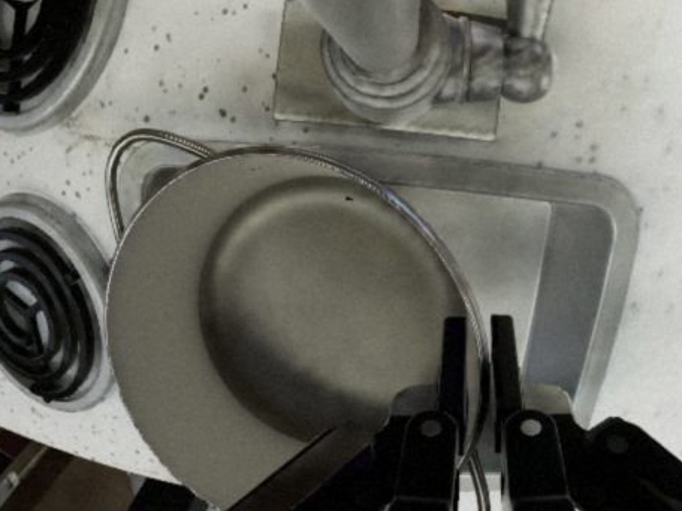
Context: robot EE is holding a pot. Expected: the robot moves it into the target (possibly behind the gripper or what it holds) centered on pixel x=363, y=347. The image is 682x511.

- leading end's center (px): (326, 318)
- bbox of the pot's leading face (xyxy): [217, 190, 453, 428]
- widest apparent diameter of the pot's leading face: 247 px
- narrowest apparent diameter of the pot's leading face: 225 px
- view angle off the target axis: 29°
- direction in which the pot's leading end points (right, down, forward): [0.08, -0.10, 0.99]
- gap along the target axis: 24 mm
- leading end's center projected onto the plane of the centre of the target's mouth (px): (334, 296)
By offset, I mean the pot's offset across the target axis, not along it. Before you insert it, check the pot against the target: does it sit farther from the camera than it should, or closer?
Closer
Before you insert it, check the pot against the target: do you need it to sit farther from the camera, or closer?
Farther
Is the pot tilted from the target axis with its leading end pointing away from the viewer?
yes
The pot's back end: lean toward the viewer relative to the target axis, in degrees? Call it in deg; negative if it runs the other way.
7
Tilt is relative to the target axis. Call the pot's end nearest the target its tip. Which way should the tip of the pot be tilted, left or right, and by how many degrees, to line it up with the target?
Left, 11 degrees
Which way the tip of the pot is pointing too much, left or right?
It points too much to the right.
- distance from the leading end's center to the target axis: 29 mm
